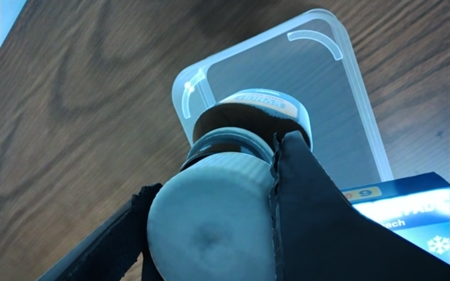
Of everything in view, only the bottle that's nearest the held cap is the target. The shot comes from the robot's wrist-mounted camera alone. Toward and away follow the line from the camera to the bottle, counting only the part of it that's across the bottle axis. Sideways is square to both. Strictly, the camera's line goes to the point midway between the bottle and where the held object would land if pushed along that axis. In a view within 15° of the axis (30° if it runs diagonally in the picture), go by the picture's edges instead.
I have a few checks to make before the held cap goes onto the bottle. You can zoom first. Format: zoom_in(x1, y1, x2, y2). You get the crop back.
zoom_in(110, 51, 340, 281)
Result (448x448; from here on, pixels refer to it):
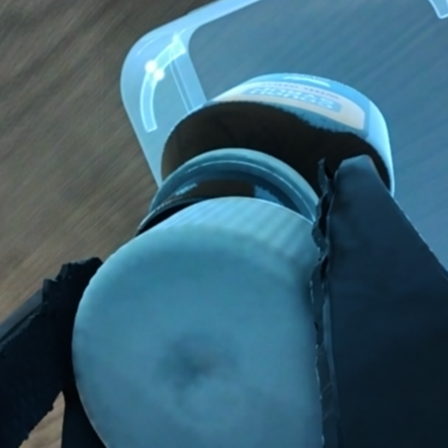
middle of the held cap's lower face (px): [241, 318]
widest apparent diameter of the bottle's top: 184 px
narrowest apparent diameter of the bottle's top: 158 px
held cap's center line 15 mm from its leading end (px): [201, 375]
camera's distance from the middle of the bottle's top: 7.9 cm
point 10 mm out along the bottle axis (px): [185, 323]
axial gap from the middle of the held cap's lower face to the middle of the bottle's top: 7 mm
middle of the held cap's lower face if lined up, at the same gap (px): [193, 310]
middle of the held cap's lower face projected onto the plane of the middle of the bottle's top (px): [253, 292]
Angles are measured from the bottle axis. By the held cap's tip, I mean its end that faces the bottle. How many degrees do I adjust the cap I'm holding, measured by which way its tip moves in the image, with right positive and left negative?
-5°
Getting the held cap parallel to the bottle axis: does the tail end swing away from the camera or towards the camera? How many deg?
away, 6°
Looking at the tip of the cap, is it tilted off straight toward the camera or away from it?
Away
